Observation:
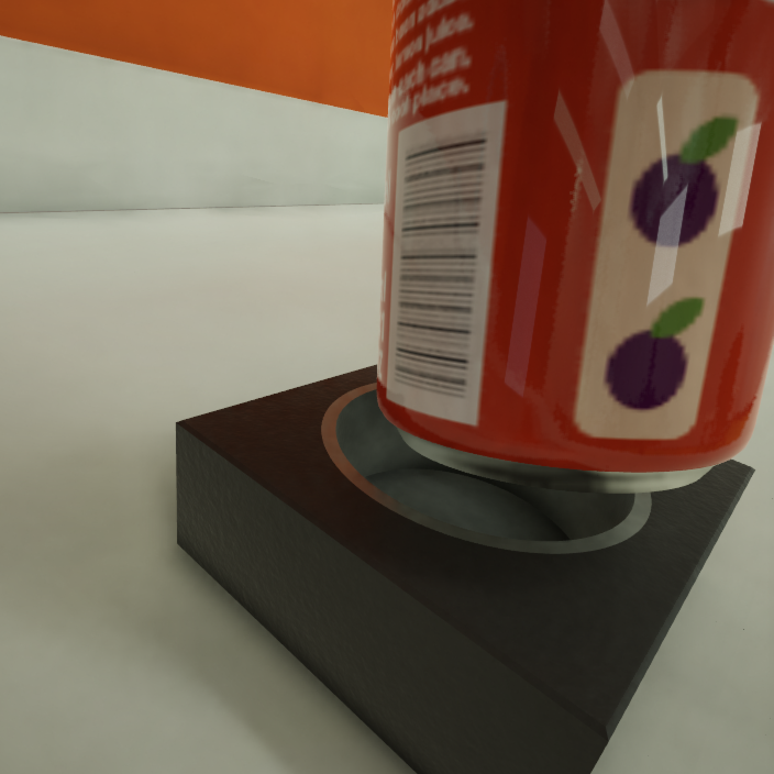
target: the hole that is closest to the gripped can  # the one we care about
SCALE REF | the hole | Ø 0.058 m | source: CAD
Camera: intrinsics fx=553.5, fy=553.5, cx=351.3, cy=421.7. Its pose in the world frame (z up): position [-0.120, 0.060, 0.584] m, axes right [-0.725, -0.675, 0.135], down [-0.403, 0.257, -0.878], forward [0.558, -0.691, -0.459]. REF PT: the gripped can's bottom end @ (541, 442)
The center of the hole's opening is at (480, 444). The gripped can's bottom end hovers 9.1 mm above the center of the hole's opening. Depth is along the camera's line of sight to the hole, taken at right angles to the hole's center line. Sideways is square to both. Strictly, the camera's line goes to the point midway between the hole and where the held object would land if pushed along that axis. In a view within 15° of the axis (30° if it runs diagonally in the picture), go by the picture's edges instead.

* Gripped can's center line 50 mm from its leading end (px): (581, 118)
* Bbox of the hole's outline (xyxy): [335, 383, 634, 540]
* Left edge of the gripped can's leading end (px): (401, 425)
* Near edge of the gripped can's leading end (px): (530, 490)
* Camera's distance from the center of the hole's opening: 11.3 cm
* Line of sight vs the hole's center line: 63°
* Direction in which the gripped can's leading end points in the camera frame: [-0.03, 0.97, 0.25]
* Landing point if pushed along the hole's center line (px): (526, 486)

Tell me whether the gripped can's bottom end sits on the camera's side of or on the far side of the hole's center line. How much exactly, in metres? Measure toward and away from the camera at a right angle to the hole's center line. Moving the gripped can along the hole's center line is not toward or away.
Camera's side, 0.0104 m

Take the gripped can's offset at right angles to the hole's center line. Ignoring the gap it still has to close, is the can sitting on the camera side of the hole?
Yes

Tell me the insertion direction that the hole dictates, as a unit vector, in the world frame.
[0.00, 0.00, -1.00]

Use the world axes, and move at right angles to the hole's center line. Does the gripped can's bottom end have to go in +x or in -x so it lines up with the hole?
+x

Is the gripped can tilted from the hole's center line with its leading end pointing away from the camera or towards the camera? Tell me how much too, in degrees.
Towards, 10°

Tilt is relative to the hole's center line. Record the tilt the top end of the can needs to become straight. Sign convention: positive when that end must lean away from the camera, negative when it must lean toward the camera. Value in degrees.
-10°

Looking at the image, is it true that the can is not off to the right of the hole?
No

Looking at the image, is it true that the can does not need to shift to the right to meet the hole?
Yes

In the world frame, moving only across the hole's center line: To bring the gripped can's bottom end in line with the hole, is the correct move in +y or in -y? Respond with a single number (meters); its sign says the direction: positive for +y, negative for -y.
-0.0060

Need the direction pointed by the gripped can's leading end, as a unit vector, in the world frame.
[-0.23, 0.10, -0.97]

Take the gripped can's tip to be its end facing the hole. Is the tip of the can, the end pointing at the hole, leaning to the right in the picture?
Yes
